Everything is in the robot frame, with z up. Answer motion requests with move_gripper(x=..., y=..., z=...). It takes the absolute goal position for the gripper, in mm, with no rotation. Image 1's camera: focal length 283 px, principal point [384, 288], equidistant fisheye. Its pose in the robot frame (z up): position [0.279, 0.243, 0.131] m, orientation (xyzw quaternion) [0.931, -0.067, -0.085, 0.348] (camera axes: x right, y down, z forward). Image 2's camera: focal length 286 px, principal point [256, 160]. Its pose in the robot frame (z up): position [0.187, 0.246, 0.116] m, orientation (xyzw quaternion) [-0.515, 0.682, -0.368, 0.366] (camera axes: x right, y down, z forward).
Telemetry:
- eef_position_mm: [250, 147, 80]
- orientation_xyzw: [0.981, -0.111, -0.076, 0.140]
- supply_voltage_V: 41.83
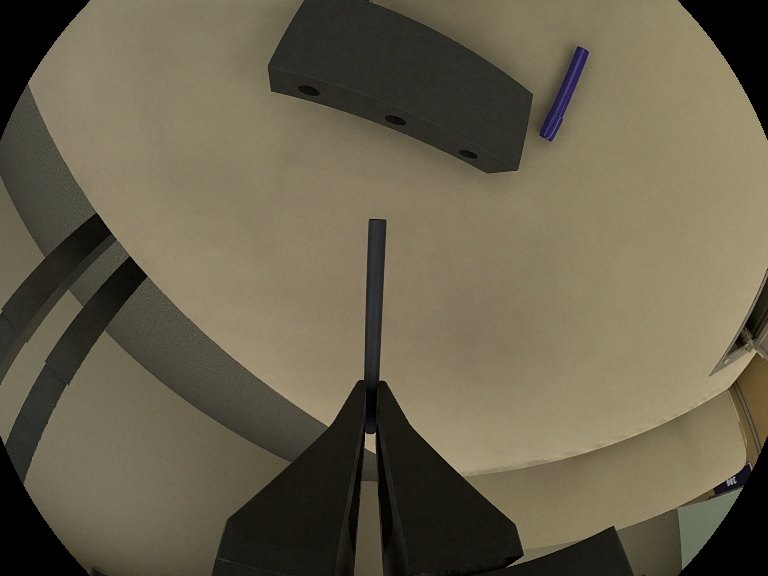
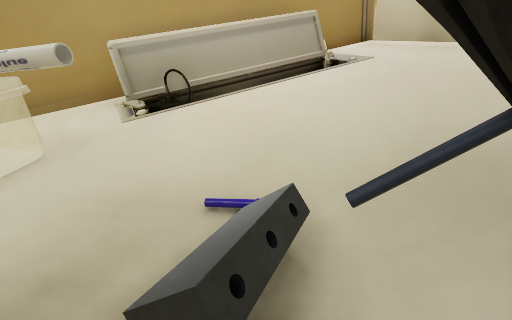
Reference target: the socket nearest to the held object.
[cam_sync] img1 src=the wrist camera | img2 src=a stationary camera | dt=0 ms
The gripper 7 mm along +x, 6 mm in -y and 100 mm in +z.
move_gripper(x=257, y=141, z=180)
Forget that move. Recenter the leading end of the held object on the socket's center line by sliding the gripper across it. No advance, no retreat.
move_gripper(x=247, y=149, z=80)
